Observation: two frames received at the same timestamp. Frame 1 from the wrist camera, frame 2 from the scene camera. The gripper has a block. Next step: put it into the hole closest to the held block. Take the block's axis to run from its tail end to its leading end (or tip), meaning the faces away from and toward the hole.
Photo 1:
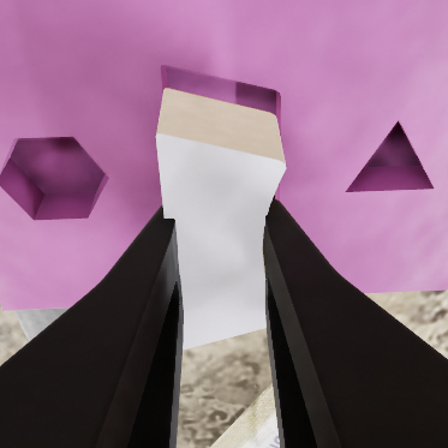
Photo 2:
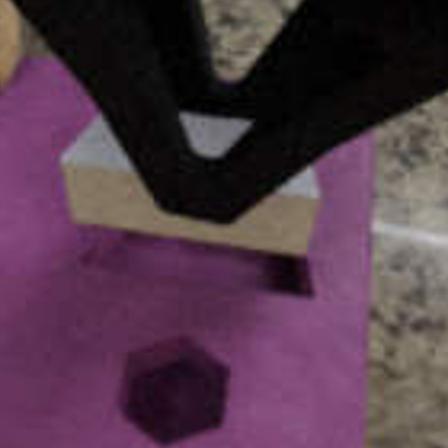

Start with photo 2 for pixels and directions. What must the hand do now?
Move the block 2.1 mm right. Then push it straight in.
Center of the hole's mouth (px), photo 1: [225, 173]
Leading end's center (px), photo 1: [225, 196]
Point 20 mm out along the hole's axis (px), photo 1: [226, 227]
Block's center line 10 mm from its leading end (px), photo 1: [225, 225]
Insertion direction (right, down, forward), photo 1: [-0.07, -0.52, 0.85]
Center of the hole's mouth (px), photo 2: [205, 236]
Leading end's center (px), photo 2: [196, 200]
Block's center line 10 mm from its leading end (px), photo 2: [196, 167]
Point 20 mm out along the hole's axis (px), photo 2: [207, 175]
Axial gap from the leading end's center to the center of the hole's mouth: 12.2 mm
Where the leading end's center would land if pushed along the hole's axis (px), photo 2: [195, 235]
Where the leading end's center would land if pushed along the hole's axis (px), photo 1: [224, 165]
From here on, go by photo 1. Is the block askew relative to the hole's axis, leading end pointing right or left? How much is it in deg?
0 deg
